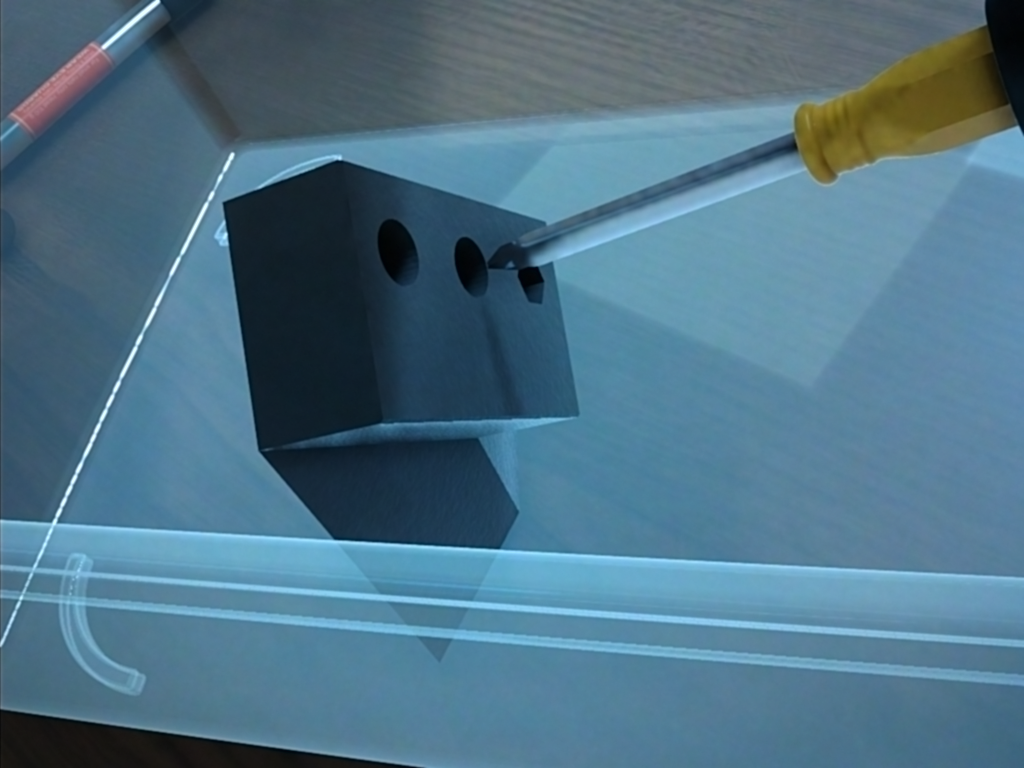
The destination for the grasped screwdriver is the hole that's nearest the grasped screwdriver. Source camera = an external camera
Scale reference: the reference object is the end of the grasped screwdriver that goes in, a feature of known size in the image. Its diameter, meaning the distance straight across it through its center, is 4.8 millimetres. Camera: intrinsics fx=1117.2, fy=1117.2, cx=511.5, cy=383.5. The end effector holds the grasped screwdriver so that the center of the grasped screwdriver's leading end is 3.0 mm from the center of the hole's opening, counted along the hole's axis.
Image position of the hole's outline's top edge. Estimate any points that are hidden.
(462, 236)
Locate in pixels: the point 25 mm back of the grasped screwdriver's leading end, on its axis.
(640, 209)
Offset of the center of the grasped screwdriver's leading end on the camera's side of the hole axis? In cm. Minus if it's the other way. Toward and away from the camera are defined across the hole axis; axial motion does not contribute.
0.03
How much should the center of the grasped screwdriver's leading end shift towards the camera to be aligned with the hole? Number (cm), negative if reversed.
-0.03
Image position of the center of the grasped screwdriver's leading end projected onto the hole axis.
(489, 262)
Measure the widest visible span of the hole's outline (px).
63
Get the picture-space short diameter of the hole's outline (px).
30
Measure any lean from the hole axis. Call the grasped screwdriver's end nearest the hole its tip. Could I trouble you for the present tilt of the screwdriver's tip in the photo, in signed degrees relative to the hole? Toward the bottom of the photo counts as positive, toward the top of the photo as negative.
+4°
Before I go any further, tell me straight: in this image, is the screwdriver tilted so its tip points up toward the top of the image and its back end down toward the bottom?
No
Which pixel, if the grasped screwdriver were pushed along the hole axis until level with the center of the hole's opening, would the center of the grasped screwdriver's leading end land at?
(471, 270)
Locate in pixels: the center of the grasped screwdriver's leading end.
(489, 265)
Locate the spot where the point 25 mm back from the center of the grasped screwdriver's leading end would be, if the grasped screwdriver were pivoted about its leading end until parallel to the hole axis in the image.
(648, 219)
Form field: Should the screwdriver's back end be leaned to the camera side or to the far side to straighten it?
The back end should be leaned 4° to the far side.
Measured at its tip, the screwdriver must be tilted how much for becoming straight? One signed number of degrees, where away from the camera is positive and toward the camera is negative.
-4°
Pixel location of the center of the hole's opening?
(471, 267)
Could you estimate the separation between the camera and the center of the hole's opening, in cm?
16.4 cm
